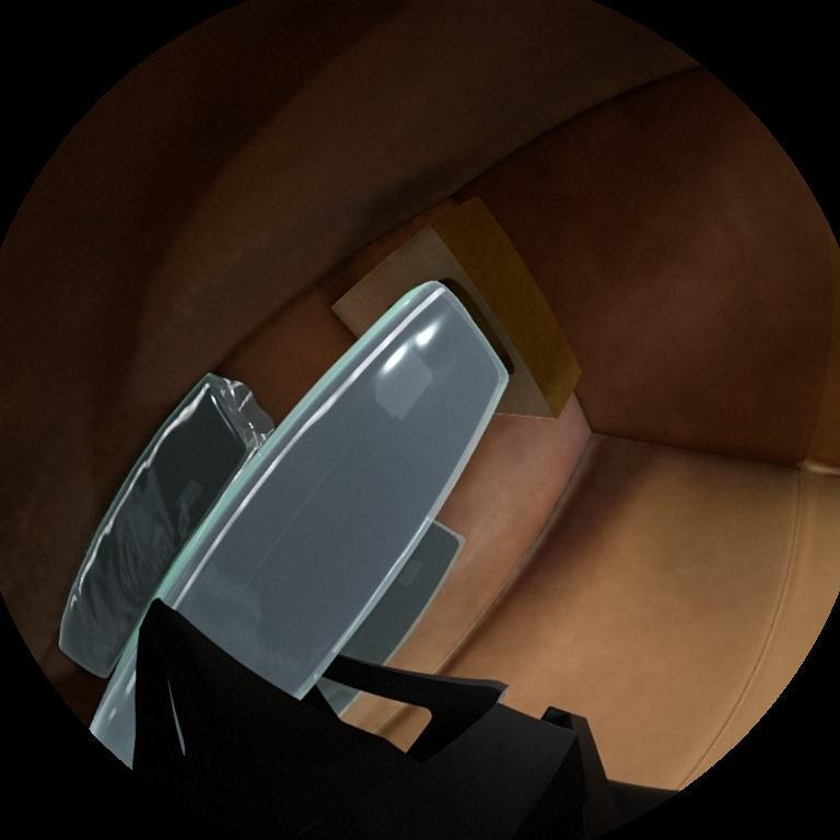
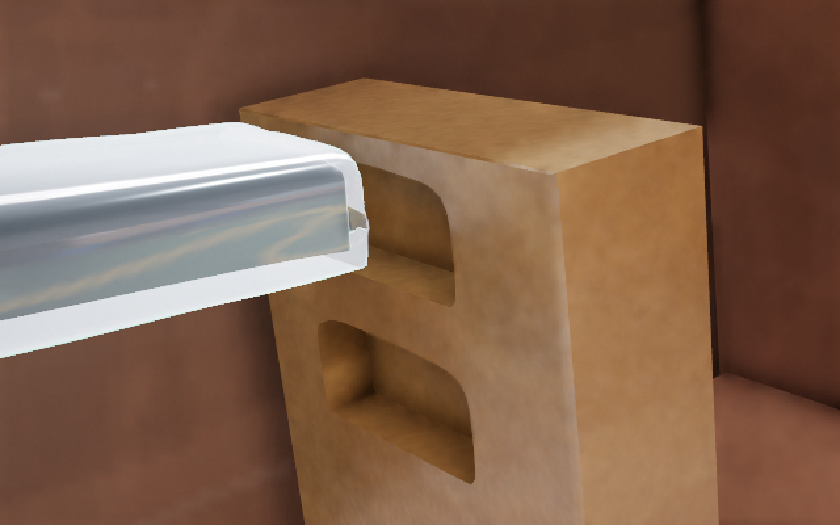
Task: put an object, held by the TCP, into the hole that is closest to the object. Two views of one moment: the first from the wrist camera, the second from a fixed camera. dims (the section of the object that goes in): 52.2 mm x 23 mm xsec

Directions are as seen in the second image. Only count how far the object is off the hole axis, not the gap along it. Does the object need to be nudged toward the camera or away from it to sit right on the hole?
Toward it
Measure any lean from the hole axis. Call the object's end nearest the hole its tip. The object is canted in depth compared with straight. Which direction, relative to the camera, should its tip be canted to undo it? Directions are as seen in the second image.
Toward the camera
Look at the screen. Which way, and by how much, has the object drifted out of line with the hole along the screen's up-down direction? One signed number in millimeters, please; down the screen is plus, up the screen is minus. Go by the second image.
-11 mm
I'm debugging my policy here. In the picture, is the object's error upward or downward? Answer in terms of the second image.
Upward
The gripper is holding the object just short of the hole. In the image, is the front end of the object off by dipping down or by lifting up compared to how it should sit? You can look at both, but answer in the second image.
down
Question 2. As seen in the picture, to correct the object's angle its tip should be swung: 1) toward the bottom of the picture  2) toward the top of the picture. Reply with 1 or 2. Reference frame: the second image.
2
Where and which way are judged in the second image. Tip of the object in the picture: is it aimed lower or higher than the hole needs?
lower
